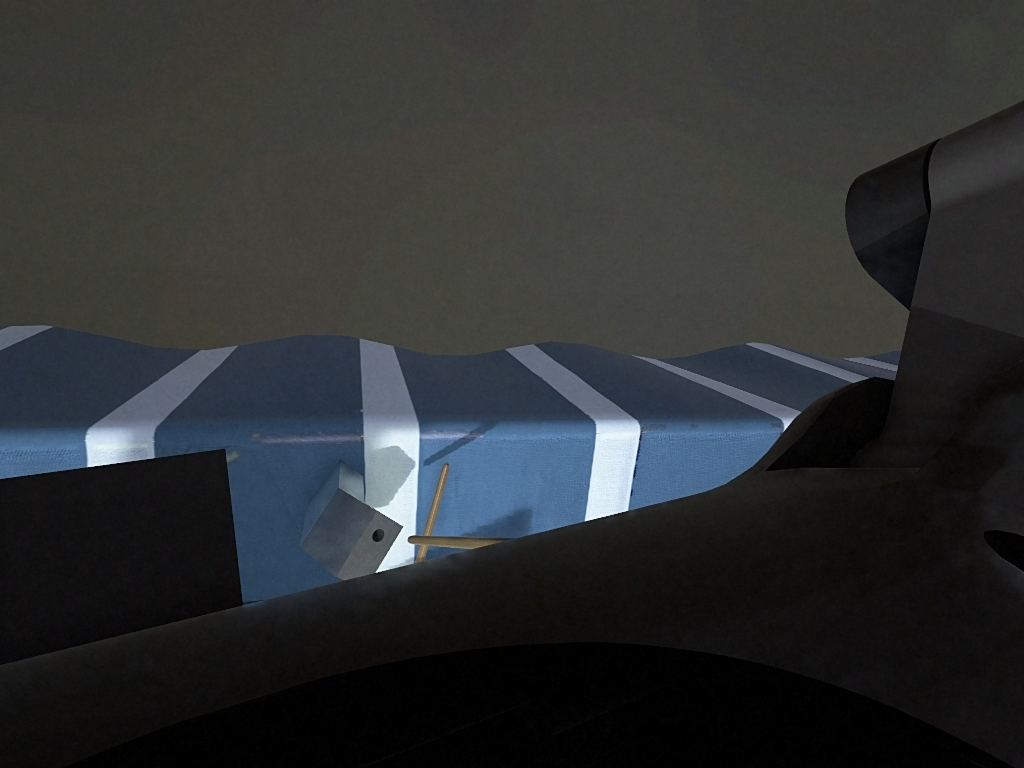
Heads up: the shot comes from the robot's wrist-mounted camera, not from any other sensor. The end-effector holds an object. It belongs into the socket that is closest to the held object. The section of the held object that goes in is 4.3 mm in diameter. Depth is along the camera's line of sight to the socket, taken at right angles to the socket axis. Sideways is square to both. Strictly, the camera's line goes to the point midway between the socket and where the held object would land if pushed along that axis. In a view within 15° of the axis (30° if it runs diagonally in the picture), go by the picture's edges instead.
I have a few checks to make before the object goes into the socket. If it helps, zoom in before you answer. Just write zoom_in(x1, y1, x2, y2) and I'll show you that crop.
zoom_in(360, 500, 470, 610)
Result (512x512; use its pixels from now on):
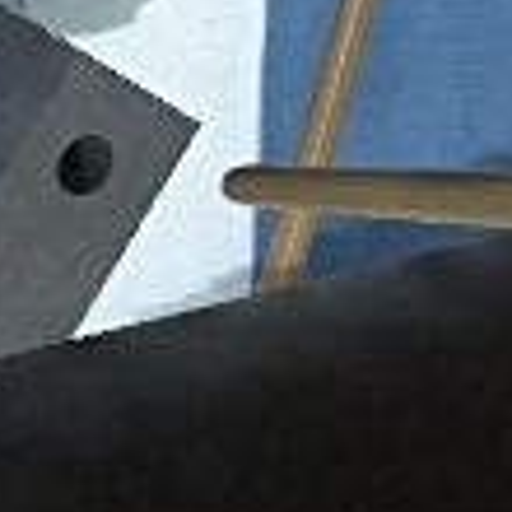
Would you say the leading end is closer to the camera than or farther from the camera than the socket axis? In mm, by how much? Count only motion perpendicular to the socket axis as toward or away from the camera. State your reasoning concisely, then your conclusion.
Leading end at (230, 184), socket at (85, 165)
Gap along the axis ≈ 10.2 mm
Pushed straight in, it lands at (173, 148)
Its miss has a component of 64.4 px farther from the camera
Scale that way ≈ 8.37 px/mm
Offset = 64.4 / 8.37 = 7.7 mm
Answer: 7.7 mm farther
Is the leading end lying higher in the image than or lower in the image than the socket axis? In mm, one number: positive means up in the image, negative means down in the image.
+5.6
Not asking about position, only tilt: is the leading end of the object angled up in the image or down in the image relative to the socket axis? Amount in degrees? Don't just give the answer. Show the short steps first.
Leading end at (230, 184)
30 mm back along its center line: (432, 195)
If it were straight, that would be at (417, 301)
The difference has a component of 96.7 px up in the image
At about 12.14 px/mm, that's 96.7 / 12.14 = 8.0 mm
Its back end leans asin(8.0 / 30) = 15° that way, so its leading end points down in the image
Answer: 15° down
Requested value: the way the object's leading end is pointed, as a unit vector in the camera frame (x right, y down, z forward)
[-0.70, 0.15, 0.70]
